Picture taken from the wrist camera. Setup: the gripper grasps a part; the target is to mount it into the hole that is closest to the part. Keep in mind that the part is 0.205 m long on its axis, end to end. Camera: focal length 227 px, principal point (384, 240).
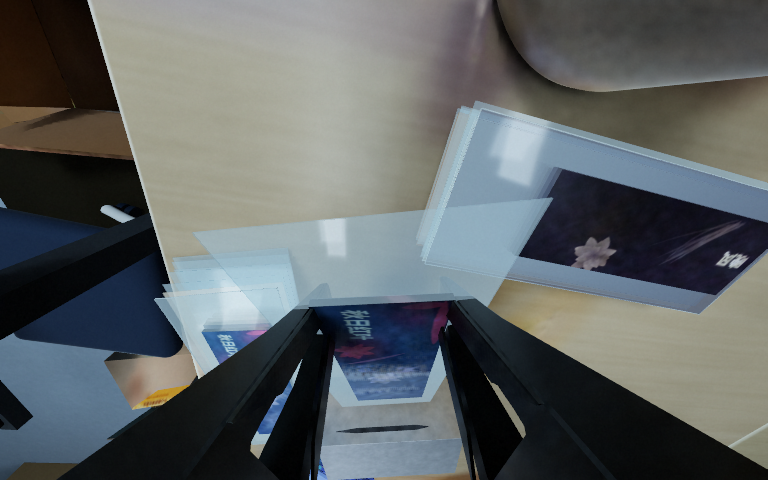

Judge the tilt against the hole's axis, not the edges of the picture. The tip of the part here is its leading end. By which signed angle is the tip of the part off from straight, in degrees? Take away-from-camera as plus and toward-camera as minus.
+18°
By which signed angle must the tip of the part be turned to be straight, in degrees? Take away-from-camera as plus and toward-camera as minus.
-18°
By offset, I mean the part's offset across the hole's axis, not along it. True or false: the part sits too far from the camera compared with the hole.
True
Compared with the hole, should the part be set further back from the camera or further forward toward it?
Further forward
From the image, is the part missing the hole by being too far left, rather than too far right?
No
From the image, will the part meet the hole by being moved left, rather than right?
Yes
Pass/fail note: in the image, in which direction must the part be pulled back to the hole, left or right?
Left
